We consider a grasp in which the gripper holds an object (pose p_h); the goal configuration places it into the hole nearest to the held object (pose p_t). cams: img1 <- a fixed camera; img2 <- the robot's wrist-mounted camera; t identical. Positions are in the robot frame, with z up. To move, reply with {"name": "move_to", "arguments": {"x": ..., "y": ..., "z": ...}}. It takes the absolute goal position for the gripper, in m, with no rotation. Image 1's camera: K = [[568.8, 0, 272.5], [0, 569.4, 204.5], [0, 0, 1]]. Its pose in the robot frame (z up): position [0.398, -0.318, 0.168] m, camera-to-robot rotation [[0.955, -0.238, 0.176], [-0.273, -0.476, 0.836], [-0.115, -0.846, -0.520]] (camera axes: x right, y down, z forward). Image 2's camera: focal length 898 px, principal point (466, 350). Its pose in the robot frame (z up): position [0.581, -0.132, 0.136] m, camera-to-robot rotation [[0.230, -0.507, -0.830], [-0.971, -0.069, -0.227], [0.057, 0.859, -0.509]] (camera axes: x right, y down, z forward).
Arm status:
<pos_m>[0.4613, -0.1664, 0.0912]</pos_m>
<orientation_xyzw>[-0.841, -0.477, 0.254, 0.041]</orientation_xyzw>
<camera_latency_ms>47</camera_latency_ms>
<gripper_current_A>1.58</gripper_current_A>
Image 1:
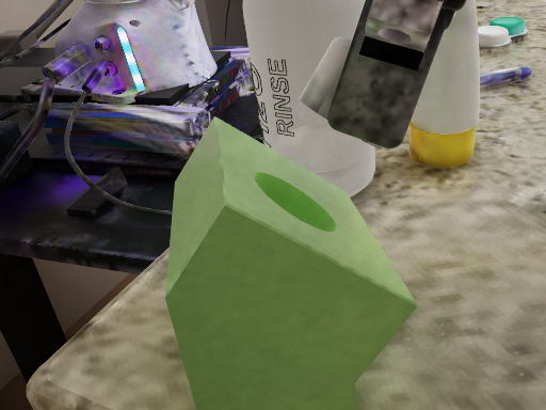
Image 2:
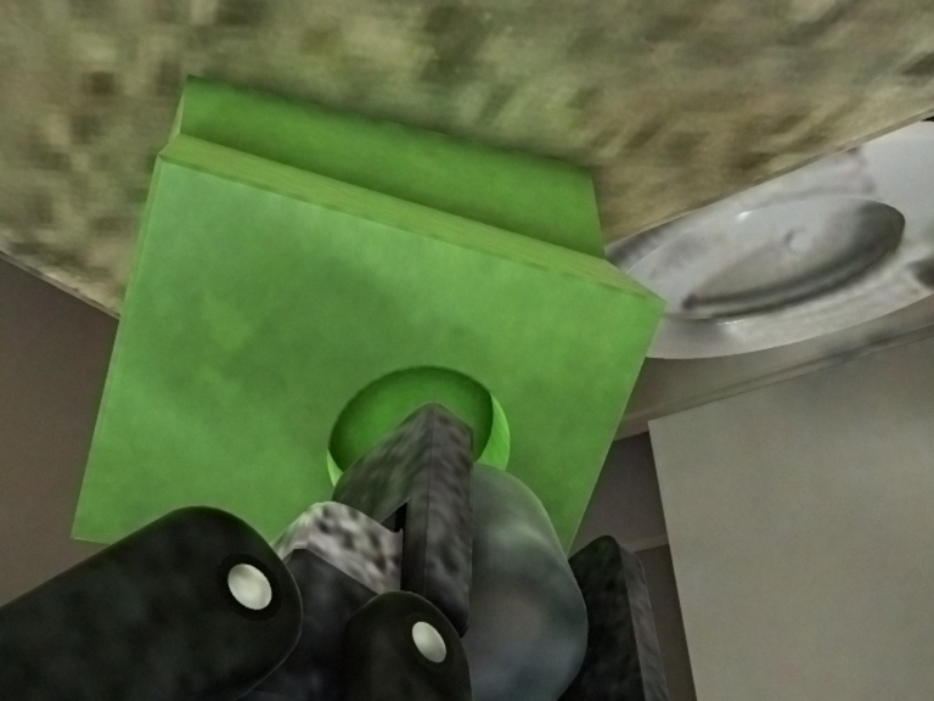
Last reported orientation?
[-0.841, -0.477, 0.254, 0.041]
